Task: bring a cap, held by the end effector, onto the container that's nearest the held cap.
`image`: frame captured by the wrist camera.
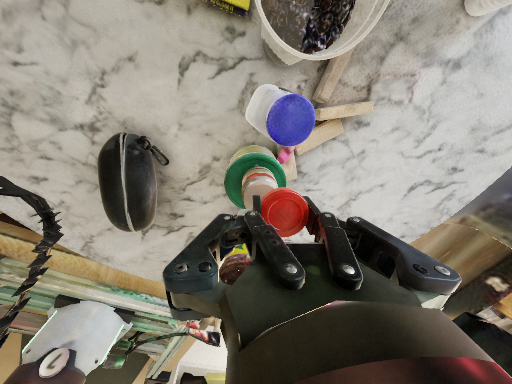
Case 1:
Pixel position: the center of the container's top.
[261, 200]
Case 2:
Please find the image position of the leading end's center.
[281, 209]
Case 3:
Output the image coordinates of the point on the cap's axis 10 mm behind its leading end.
[283, 213]
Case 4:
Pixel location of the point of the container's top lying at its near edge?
[257, 184]
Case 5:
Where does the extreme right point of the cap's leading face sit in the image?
[304, 203]
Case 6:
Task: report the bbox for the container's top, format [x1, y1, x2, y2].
[243, 184, 279, 215]
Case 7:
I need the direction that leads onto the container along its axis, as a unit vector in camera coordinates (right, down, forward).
[-0.06, -0.45, 0.89]
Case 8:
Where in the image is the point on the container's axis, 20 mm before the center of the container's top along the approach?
[263, 210]
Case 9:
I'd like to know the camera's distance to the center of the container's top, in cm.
18.8 cm
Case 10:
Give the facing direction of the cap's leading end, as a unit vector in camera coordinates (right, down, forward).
[-0.03, -0.24, 0.97]
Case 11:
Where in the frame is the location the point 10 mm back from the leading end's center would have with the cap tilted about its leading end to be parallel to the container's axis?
[283, 216]
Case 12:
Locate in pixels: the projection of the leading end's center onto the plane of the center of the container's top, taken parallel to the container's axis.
[276, 195]
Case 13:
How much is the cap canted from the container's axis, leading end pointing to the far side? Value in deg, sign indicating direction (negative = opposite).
13
